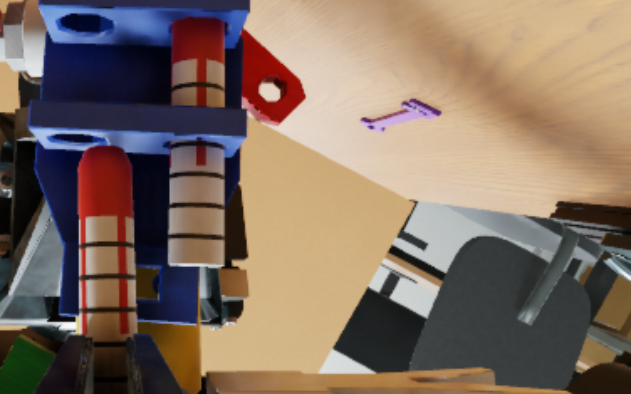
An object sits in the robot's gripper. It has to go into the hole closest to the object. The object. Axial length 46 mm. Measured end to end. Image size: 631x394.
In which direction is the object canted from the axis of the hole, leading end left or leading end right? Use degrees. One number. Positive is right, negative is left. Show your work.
Leading end at (104, 149)
30 mm back along its center line: (108, 333)
If it were straight, that would be at (95, 332)
The difference has a component of 12.1 px right
At about 6.29 px/mm, that's 12.1 / 6.29 = 1.9 mm
Its rear end leans asin(1.9 / 30) = 4° that way, so its leading end points left
Answer: -4
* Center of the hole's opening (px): (78, 139)
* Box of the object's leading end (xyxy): [81, 143, 127, 155]
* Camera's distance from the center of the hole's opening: 10.9 cm
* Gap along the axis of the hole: 1.9 mm
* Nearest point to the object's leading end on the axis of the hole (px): (77, 150)
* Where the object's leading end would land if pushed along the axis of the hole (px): (105, 139)
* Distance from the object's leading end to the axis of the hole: 5.0 mm
